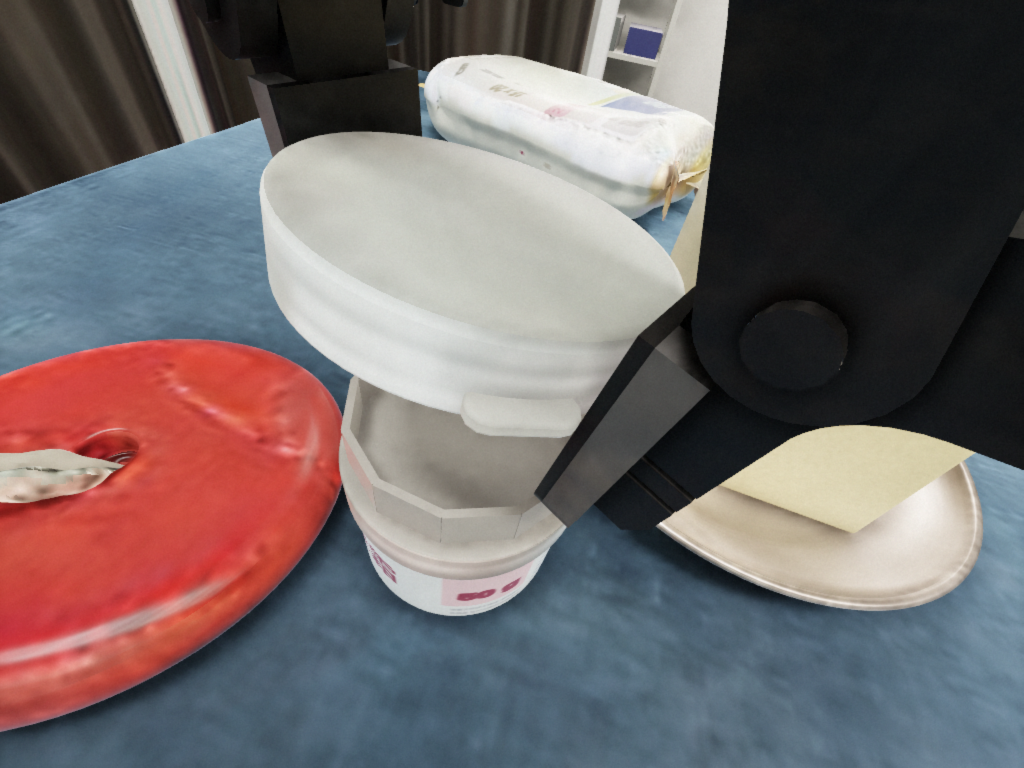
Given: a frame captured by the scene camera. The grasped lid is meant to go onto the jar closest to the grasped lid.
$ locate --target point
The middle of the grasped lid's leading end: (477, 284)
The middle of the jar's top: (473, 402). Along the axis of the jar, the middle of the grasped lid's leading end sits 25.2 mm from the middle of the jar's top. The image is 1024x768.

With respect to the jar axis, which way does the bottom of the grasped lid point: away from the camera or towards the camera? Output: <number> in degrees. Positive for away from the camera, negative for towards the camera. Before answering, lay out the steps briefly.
Bottom at (477, 284)
10 mm back along its center line: (495, 217)
If it were straight, that would be at (484, 216)
The difference has a component of 2.0 px away from the camera
At about 3.46 px/mm, that's 2.0 / 3.46 = 0.6 mm
Its back end leans asin(0.6 / 10) = 3° that way, so its bottom points towards the camera
Final answer: -3
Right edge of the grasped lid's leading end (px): (641, 326)
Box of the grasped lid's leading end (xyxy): [269, 201, 647, 423]
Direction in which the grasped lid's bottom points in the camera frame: [-0.28, 0.71, 0.65]
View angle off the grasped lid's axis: 61°
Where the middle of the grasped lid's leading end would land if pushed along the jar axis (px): (466, 400)
